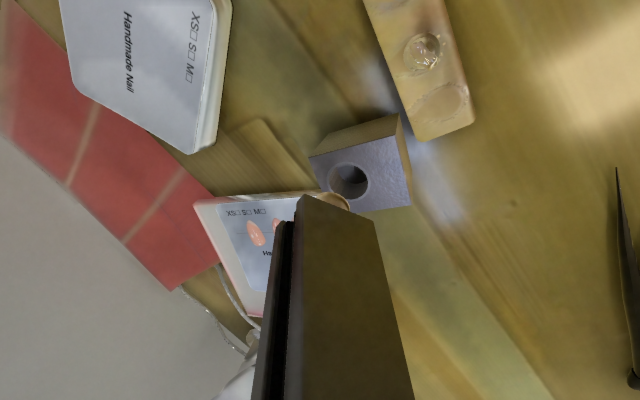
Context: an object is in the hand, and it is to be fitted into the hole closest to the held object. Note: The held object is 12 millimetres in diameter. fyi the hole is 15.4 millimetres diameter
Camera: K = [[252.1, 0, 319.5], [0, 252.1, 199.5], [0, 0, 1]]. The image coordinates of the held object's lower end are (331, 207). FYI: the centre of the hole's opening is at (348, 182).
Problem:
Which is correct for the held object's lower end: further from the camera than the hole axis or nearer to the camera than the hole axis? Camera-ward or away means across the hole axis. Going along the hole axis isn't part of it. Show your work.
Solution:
Leading end at (331, 207), hole at (348, 182)
Gap along the axis ≈ 21.9 mm
Pushed straight in, it lands at (345, 176)
Its miss has a component of 4.3 px nearer to the camera
Scale that way ≈ 2.24 px/mm
Offset = 4.3 / 2.24 = 1.9 mm
Answer: nearer
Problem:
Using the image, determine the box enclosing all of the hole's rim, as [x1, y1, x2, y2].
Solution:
[329, 164, 367, 199]
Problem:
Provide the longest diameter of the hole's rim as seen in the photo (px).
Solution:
39
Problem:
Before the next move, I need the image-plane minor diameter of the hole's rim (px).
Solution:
34
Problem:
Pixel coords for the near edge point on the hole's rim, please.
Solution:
(355, 166)
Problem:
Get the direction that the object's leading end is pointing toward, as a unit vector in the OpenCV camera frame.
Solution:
[0.28, -0.59, 0.76]
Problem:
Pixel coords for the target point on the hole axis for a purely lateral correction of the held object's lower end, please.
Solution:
(334, 213)
